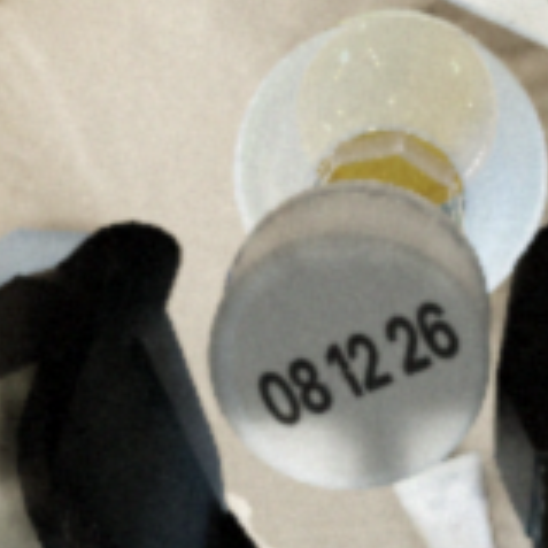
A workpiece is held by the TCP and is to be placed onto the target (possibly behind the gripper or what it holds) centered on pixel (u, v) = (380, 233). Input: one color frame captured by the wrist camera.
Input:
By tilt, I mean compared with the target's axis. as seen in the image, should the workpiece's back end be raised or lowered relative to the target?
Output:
it should be raised.
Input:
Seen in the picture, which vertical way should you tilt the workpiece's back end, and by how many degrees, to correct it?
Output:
Up, 4°
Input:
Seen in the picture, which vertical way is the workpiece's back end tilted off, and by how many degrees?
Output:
Down, 4°
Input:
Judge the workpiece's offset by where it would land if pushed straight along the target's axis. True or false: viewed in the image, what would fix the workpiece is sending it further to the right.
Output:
True
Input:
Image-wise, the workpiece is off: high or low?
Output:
Low
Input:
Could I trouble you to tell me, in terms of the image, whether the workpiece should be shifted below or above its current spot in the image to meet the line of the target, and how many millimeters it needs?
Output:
Above, 2.6 mm
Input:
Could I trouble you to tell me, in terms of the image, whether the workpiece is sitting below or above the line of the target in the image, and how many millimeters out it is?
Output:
Below, 2.6 mm
